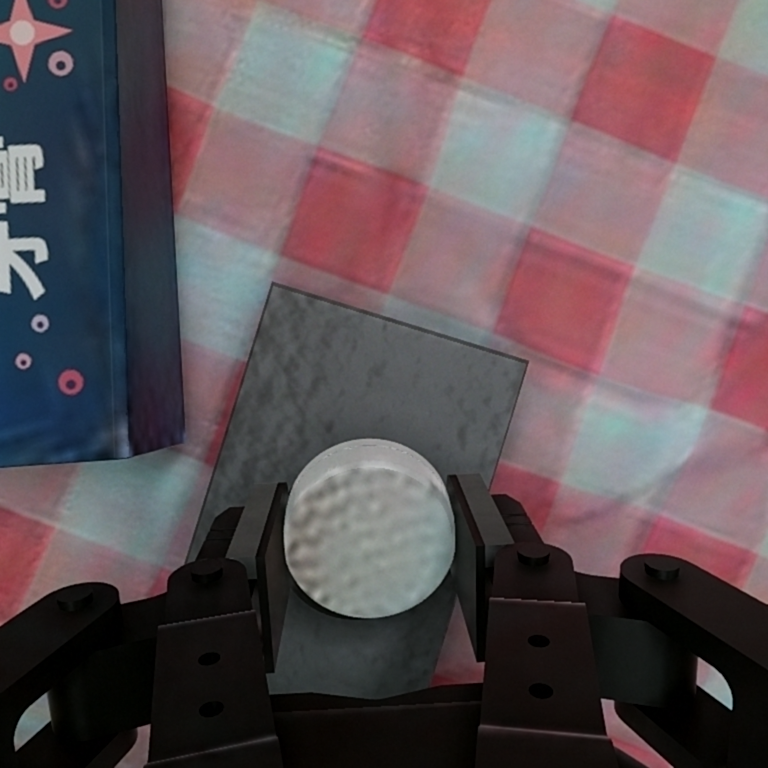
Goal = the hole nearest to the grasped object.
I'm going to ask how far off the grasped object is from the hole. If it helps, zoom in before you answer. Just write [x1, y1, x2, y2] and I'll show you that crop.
[90, 230, 540, 680]
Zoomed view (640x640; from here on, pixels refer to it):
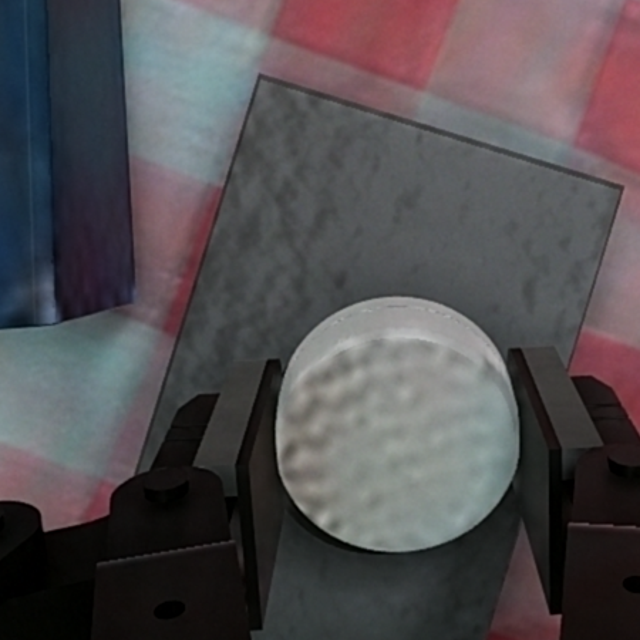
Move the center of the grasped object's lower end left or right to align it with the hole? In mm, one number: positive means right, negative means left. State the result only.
-3.6
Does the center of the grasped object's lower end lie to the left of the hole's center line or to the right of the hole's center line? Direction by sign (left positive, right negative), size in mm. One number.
-3.6
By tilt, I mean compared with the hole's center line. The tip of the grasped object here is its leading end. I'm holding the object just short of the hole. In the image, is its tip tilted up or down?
Up
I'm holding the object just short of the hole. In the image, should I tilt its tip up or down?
Down
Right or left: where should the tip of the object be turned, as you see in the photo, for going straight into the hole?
right
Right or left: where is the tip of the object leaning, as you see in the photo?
left
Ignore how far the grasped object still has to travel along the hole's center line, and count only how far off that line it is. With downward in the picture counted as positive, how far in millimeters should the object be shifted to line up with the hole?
+9.0 mm
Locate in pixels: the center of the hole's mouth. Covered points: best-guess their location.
x=377, y=438
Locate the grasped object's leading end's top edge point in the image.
x=397, y=296
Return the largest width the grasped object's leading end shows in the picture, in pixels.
231
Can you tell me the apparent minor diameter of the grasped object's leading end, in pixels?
211
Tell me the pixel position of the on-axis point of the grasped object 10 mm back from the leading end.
x=397, y=435
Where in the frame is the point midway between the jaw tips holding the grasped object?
x=397, y=429
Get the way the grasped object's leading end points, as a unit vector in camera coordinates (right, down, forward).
[-0.04, -0.27, 0.96]
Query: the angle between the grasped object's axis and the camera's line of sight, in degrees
26
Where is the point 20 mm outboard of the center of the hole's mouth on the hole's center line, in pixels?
x=373, y=464
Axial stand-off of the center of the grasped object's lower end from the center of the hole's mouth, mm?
Unclear from nearly end-on: roughly 8 to 28 mm. A side view would settle it.
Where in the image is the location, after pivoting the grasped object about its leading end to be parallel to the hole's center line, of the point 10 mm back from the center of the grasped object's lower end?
x=395, y=417
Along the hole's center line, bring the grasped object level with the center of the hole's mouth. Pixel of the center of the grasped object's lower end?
x=397, y=386
